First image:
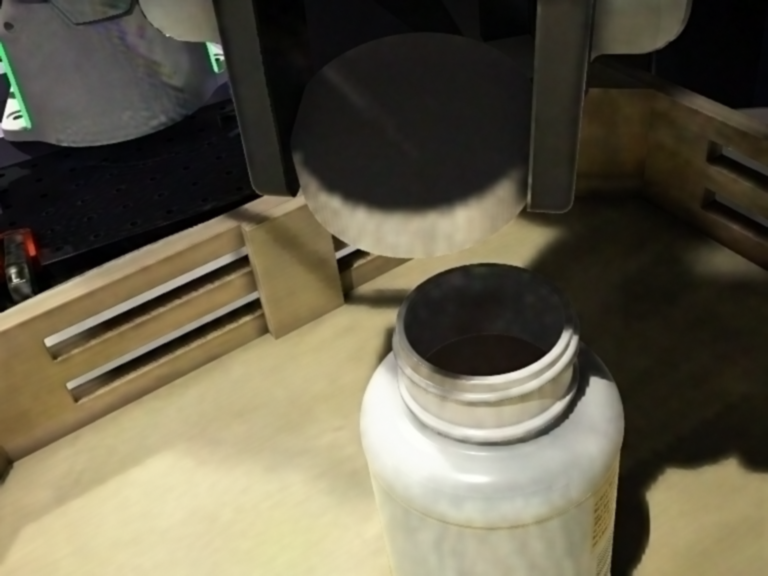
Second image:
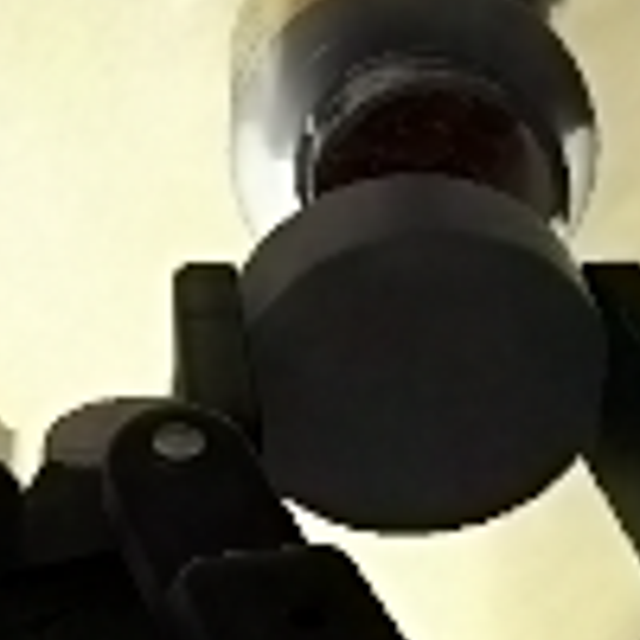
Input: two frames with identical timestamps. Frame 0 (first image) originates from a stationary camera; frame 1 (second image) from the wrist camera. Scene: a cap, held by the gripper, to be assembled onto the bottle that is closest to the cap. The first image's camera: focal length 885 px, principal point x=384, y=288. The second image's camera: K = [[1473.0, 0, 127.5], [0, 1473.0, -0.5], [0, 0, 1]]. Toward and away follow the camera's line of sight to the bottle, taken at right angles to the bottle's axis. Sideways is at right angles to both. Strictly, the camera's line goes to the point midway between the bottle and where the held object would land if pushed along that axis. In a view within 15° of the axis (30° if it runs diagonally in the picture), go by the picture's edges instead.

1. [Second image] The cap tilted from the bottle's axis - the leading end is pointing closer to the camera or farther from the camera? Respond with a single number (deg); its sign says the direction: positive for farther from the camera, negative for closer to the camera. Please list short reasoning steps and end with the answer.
Leading end at x=403, y=329
10 mm back along its center line: x=419, y=387
If it were straight, that would be at x=414, y=365
The difference has a component of 24.0 px farther from the camera
At about 9.05 px/mm, that's 24.0 / 9.05 = 2.7 mm
Its rear end leans asin(2.7 / 10) = 16° that way, so its leading end points closer to the camera
Final answer: -16
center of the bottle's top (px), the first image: x=483, y=317
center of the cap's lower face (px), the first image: x=418, y=161
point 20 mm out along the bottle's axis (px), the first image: x=478, y=237
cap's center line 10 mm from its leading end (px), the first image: x=413, y=119
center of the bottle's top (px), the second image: x=436, y=203
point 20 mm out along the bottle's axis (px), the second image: x=459, y=250
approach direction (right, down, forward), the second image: [0.07, -0.16, 0.99]
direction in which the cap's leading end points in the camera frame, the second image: [0.00, -0.41, 0.91]
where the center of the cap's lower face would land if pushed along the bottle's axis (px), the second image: x=370, y=224
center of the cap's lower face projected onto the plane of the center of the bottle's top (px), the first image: x=436, y=326

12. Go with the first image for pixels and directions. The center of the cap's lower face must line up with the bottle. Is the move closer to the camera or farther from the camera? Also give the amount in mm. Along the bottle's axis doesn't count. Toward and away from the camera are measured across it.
farther, 1.4 mm
